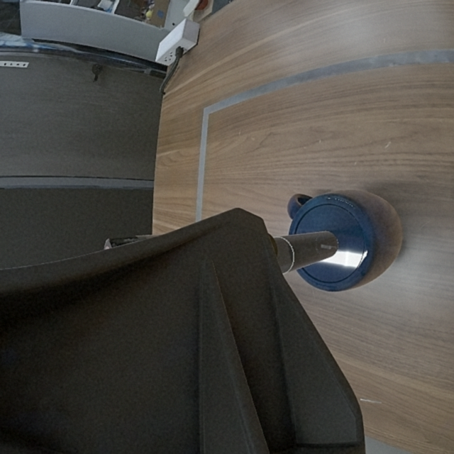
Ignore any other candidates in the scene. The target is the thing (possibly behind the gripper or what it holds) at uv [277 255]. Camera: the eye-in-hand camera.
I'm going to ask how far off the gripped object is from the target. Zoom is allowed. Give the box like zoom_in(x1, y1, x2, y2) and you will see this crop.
zoom_in(250, 200, 350, 300)
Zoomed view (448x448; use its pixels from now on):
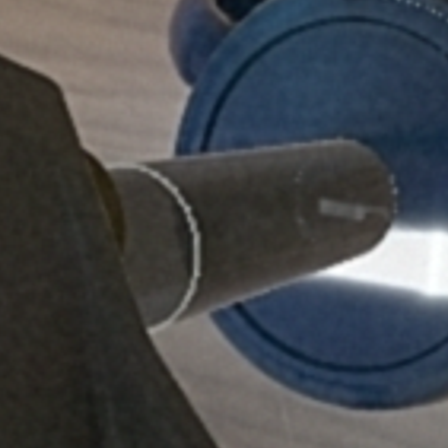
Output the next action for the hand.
Shift the gripped object 3.7 mm down in the image and 6.3 mm away from the camera. Then slide it straight in.
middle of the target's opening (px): (125, 249)
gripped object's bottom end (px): (59, 224)
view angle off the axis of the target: 37°
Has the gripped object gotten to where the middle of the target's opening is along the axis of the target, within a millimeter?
no
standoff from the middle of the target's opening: 17.4 mm
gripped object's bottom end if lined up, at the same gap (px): (17, 273)
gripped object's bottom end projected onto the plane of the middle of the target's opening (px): (165, 206)
